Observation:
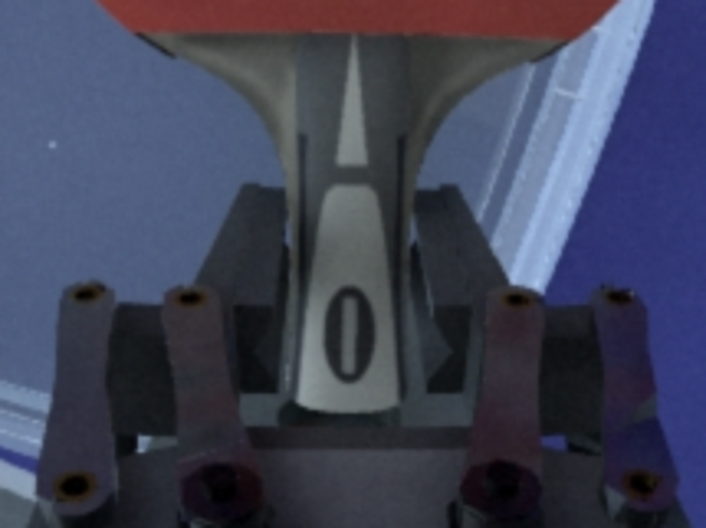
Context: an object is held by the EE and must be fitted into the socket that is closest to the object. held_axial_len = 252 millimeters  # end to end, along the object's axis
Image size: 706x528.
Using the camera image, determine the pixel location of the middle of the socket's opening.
(339, 416)
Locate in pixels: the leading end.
(348, 386)
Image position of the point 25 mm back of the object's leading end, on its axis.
(348, 312)
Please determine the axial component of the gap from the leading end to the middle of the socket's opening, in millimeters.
11.9
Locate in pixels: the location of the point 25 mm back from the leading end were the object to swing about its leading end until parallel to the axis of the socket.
(348, 309)
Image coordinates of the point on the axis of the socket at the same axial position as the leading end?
(339, 383)
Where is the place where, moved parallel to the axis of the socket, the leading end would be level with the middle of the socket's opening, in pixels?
(348, 419)
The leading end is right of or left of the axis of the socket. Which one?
Right
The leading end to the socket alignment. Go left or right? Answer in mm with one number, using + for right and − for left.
-2.6
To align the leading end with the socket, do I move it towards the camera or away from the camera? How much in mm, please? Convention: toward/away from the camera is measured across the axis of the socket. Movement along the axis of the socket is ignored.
1.6 mm away
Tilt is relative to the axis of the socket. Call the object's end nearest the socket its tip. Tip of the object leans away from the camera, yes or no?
Yes
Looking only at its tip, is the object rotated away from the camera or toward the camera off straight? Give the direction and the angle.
Away from the camera, 3.5°
